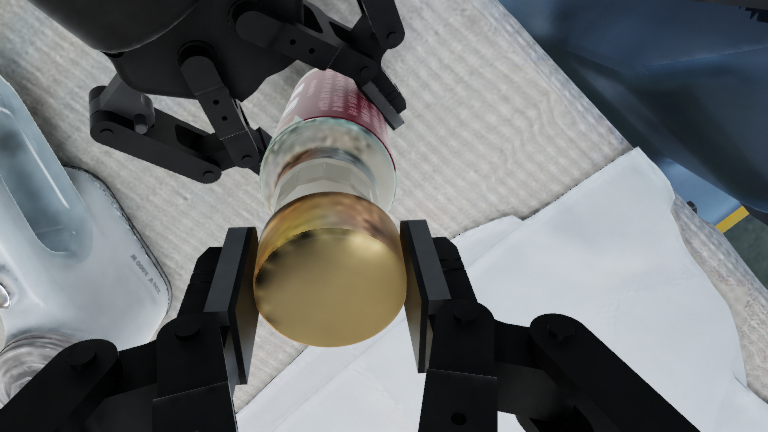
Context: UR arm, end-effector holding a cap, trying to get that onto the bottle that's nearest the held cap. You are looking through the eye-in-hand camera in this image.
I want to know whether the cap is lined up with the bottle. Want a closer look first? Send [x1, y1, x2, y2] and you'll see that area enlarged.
[220, 100, 470, 350]
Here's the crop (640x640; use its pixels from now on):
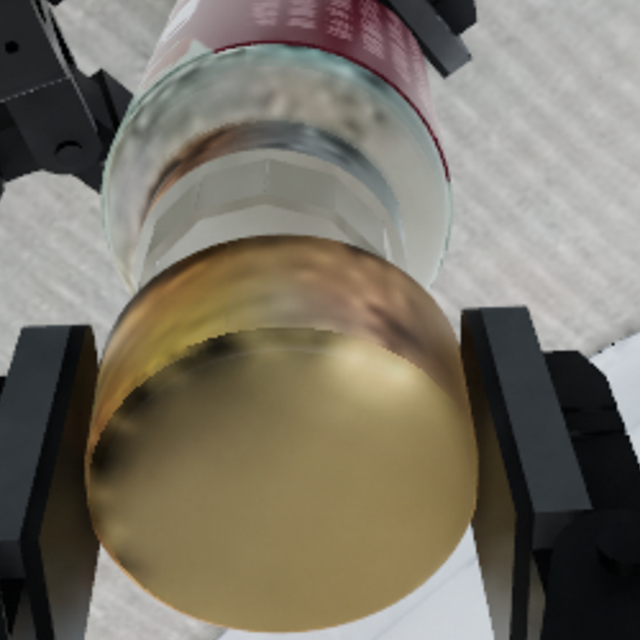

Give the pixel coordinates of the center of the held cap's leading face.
(283, 389)

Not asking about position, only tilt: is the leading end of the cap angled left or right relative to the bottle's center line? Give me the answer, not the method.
Left

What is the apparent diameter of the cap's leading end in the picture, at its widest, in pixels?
365

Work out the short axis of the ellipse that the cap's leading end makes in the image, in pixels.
295

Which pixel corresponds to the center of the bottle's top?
(266, 320)

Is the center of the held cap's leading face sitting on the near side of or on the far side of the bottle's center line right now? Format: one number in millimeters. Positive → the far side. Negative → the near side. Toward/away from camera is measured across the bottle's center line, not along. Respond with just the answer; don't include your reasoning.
-4

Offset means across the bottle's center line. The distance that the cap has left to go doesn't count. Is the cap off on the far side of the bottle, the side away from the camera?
No

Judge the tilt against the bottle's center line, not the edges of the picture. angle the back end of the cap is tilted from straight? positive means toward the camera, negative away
-7.8°

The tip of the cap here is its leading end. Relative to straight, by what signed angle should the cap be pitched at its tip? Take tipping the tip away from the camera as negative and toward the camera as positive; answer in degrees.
-7.8°

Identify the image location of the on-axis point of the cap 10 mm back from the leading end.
(284, 445)

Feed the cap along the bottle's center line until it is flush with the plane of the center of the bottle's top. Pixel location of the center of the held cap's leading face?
(288, 294)
